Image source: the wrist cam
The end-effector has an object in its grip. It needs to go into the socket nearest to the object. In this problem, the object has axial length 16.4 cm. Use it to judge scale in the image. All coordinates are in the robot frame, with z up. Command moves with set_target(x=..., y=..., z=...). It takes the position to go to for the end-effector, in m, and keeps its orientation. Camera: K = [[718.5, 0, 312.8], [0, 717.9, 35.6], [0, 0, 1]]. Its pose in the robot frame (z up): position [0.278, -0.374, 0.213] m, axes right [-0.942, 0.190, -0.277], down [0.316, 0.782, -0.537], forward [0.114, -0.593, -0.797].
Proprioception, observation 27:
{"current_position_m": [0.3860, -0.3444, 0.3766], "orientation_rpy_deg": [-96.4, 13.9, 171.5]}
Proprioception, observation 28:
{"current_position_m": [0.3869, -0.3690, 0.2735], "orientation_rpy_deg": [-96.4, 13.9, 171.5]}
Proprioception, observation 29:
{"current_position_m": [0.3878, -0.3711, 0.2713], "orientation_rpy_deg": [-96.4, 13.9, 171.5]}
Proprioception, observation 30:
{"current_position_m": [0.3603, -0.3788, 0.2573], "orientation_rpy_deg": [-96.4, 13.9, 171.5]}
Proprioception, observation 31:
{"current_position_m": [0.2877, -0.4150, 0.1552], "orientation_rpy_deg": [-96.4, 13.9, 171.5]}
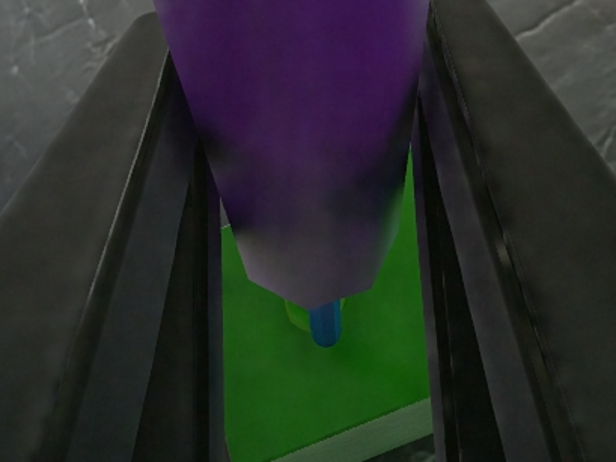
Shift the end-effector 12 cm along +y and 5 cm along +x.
set_target(x=0.3377, y=-0.2950, z=0.1552)
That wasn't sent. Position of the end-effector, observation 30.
[0.3603, -0.3788, 0.2573]
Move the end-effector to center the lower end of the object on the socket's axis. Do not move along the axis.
set_target(x=0.2890, y=-0.4220, z=0.1552)
